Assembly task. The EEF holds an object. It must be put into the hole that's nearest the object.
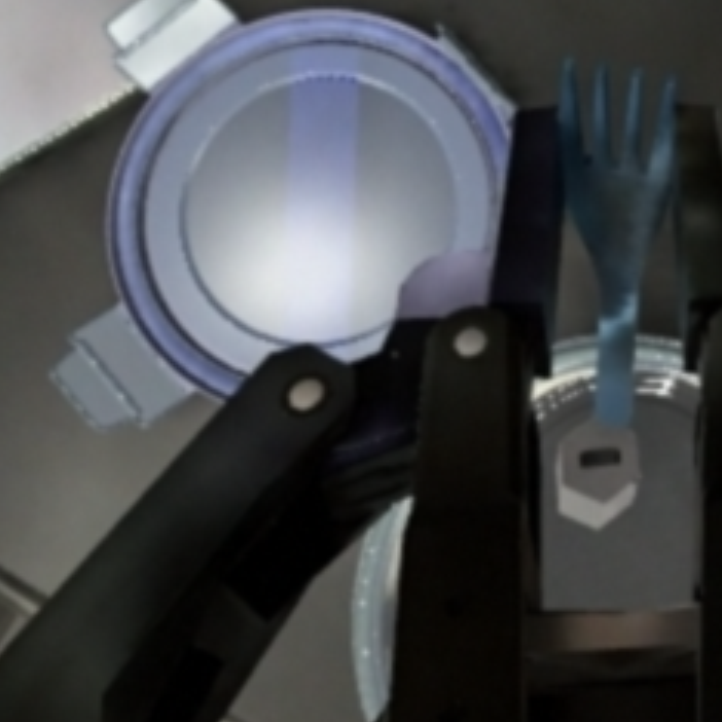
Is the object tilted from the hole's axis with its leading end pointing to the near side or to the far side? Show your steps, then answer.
If it were straight, the object would be seen about 18° from end-on
It's seen about 17° from end-on
Its tail end leans 18 - 17 = 1° to the near side, so its leading end points to the far side
Answer: far side
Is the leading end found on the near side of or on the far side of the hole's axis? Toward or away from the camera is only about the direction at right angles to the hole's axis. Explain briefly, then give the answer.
Leading end at (613, 422), hole at (600, 457)
Gap along the axis ≈ 24.0 mm
Pushed straight in, it lands at (607, 447)
Its miss has a component of 11.9 px to the far side
Scale that way ≈ 3.3 px/mm
Offset = 11.9 / 3.3 = 3.6 mm
Answer: far side
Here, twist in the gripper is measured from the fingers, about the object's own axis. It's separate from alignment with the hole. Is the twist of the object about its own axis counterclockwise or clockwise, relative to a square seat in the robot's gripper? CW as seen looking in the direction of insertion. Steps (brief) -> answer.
Across its leading end, its midline runs from (603, 420) to (623, 424)
Square in the fingers, that would run from (602, 422) to (624, 422)
So it's rolled about 12° clockwise
Answer: clockwise
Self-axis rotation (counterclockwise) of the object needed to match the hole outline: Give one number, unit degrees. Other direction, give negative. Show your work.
Across its leading end, its midline runs from (603, 420) to (623, 424)
Matched to the hole, that would run from (603, 423) to (624, 421)
So it's rolled about 17° clockwise
Answer: +17
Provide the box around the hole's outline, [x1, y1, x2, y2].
[579, 447, 620, 468]
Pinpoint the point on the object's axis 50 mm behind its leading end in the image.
(614, 361)
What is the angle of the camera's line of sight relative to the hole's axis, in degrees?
16°
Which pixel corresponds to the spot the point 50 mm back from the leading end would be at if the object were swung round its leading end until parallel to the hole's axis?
(628, 358)
